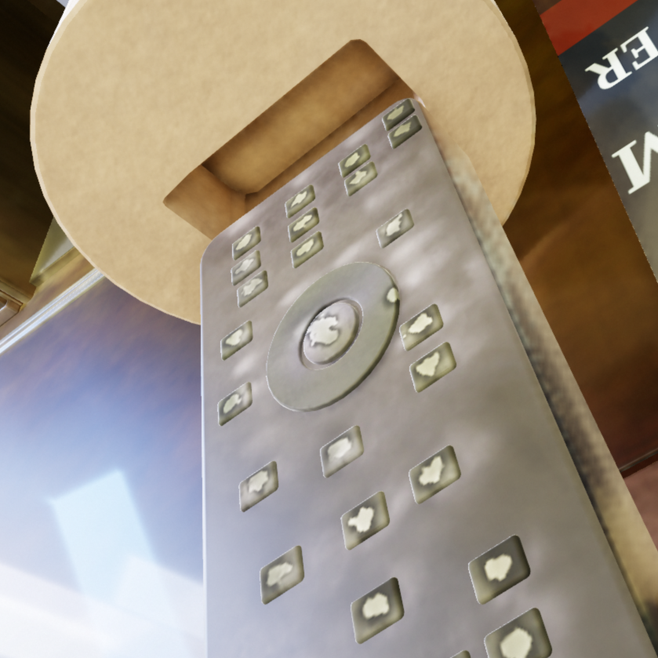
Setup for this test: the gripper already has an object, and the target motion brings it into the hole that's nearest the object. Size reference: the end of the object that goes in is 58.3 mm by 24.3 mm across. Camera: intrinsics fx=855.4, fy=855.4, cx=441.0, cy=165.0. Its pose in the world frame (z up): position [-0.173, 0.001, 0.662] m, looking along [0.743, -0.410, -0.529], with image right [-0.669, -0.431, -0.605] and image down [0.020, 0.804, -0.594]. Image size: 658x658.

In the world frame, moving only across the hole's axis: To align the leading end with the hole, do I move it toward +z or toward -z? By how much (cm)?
+z, 0.38 cm
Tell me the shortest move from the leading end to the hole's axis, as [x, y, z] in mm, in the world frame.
[4.5, 4.6, 3.8]
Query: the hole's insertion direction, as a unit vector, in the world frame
[0.71, -0.70, 0.00]
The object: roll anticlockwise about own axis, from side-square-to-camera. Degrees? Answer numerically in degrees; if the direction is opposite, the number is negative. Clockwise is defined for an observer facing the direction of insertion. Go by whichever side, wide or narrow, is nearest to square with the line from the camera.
28
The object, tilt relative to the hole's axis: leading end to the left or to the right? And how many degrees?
Left, 3°
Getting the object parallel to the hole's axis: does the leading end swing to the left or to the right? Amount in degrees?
Right, 3°
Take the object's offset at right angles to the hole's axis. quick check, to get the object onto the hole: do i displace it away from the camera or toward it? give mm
away from the camera, 1.0 mm
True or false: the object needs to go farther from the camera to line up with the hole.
True
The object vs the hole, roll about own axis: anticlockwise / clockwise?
Clockwise
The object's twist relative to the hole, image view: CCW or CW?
CW
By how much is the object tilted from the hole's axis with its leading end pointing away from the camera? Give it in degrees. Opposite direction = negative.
0
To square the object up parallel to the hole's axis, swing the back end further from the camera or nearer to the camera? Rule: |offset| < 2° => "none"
none
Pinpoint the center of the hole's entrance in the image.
(297, 157)
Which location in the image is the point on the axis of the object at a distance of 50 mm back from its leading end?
(374, 370)
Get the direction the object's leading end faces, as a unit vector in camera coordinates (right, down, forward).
[-0.23, -0.55, 0.80]
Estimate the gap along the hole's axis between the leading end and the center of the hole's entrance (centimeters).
1.95 cm
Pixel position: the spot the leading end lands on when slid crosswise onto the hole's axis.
(300, 206)
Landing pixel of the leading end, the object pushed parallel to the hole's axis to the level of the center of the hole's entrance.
(329, 151)
